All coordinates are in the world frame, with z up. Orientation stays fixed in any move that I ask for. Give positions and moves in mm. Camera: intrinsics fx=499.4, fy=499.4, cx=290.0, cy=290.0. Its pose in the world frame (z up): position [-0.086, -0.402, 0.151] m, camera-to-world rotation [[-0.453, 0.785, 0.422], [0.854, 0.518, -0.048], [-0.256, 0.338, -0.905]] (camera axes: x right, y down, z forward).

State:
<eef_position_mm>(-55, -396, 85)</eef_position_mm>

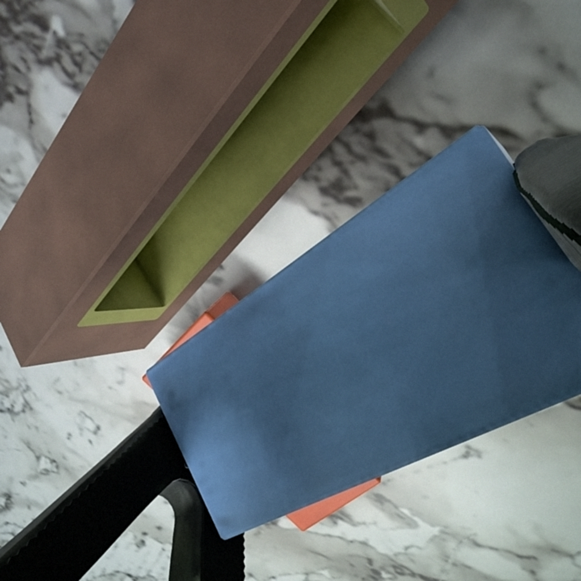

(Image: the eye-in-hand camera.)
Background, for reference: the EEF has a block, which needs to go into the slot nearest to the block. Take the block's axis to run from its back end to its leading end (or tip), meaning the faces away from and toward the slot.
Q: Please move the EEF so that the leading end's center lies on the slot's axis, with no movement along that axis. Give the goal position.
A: (-56, -397, 87)
